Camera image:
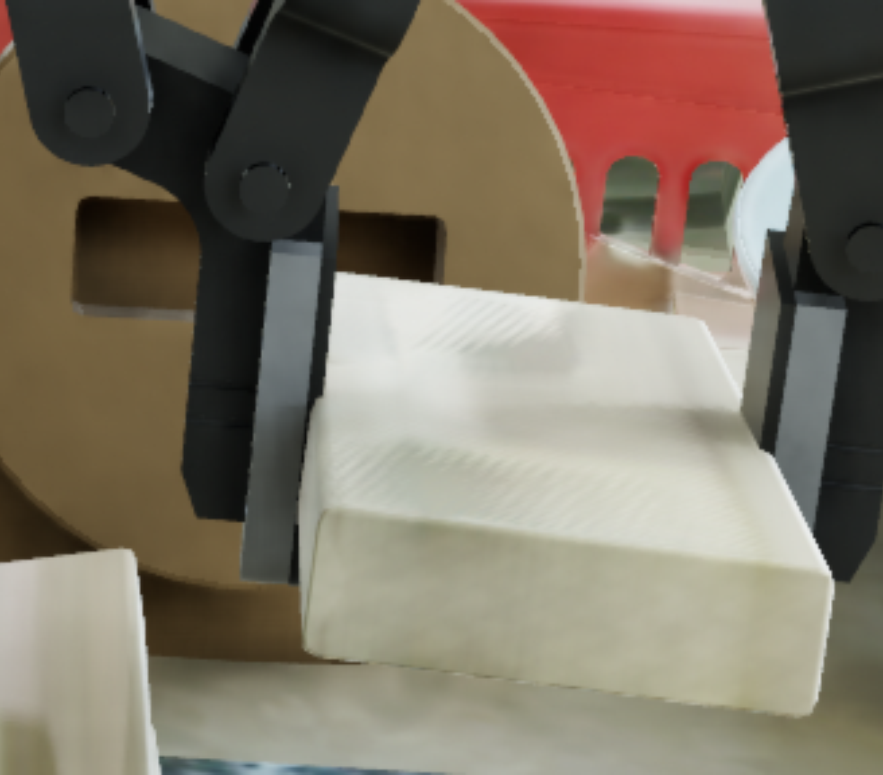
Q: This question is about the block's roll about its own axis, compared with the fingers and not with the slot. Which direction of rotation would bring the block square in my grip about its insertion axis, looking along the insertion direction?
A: Counterclockwise

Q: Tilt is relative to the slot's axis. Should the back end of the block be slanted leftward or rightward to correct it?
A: It should be slanted rightward.

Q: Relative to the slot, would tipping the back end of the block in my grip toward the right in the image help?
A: Yes

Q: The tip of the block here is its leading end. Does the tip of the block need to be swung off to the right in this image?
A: No.

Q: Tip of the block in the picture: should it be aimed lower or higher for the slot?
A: lower

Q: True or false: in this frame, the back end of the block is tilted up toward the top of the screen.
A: False

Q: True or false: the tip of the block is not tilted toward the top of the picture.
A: False

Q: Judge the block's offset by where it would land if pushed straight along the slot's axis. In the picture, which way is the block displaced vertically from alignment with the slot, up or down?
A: Down

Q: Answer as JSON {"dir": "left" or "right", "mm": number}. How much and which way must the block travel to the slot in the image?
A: {"dir": "left", "mm": 24}

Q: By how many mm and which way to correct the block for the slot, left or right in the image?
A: 24 mm left

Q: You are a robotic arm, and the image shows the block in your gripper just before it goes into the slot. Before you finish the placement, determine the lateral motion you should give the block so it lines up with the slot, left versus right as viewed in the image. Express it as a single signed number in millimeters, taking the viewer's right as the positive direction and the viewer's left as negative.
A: -24 mm

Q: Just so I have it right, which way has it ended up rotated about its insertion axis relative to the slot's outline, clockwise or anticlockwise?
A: Clockwise

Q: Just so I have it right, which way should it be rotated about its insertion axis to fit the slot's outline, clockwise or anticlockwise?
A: Anticlockwise
